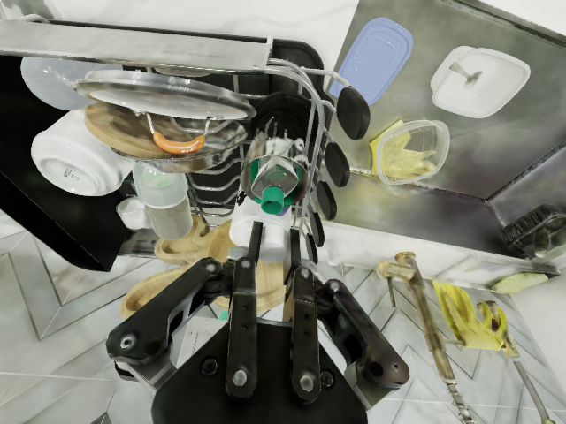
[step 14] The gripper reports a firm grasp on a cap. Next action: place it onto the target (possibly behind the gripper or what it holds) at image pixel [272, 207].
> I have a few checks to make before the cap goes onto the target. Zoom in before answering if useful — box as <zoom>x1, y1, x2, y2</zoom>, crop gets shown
<zoom>200, 170, 320, 290</zoom>
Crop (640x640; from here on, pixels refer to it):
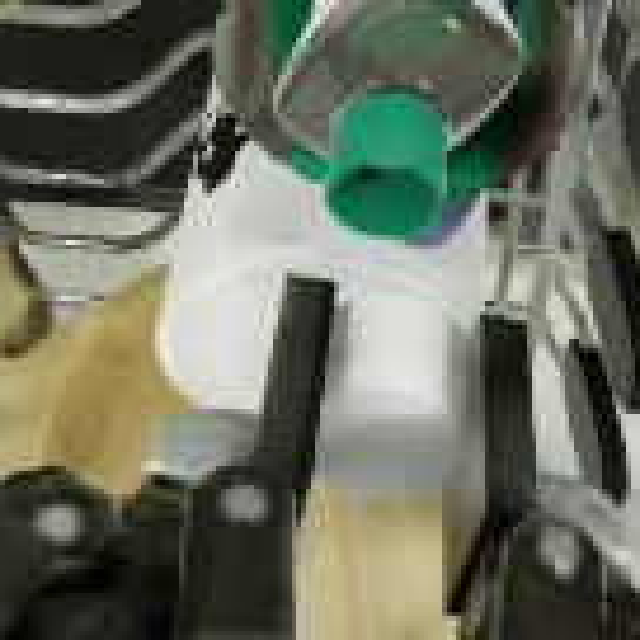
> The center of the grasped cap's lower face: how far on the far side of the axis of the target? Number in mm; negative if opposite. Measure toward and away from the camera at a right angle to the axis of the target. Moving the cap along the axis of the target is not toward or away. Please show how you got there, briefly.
Leading end at [385, 351], target at [384, 201]
Gap along the axis ≈ 34.7 mm
Pushed straight on, it lands at [400, 178]
Its miss has a component of 23.9 px towards the camera
Scale that way ≈ 4.03 px/mm
Offset = 23.9 / 4.03 = 5.9 mm
Answer: -5.9
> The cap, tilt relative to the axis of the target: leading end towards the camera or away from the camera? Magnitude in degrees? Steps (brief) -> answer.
If it were straight, the cap would be seen about 55° from end-on
It's seen about 45° from end-on
Its tail end leans 55 - 45 = 10° towards the camera, so its leading end points away from the camera
Answer: Away, 10 deg
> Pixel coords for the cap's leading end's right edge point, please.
[464, 356]
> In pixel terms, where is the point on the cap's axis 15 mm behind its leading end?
[382, 429]
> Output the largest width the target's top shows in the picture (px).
120 px
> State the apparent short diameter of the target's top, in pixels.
79 px
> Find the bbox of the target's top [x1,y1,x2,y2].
[324, 159, 444, 239]
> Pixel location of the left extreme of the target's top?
[324, 195]
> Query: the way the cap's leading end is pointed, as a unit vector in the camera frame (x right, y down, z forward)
[-0.01, -0.63, 0.78]
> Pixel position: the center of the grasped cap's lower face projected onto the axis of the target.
[368, 373]
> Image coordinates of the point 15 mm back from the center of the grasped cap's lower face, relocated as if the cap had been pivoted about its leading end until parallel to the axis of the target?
[378, 440]
